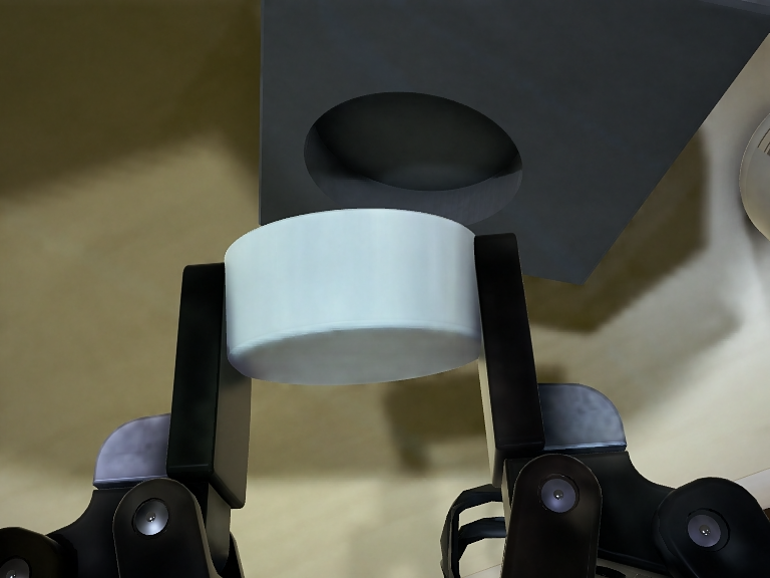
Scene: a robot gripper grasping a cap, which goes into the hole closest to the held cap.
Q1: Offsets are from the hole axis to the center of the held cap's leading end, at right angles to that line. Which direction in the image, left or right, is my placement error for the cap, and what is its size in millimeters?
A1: Left, 8.4 mm

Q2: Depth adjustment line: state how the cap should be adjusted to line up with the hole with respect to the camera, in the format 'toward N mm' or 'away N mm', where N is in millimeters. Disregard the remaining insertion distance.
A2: away 12.9 mm

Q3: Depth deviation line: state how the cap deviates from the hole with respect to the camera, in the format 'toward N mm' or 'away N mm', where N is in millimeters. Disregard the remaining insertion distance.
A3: toward 12.9 mm

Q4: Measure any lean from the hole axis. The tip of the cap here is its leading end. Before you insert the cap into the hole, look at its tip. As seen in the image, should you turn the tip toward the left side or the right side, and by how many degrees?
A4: The right side, 12 degrees

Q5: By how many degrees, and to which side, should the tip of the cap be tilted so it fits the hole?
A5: 12° to the right

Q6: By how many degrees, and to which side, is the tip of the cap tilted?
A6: 12° to the left

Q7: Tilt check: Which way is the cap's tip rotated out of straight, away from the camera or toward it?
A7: The tip is rotated 11° toward the camera.

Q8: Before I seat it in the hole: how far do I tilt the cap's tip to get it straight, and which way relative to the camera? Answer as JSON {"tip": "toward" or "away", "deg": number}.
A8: {"tip": "away", "deg": 11}
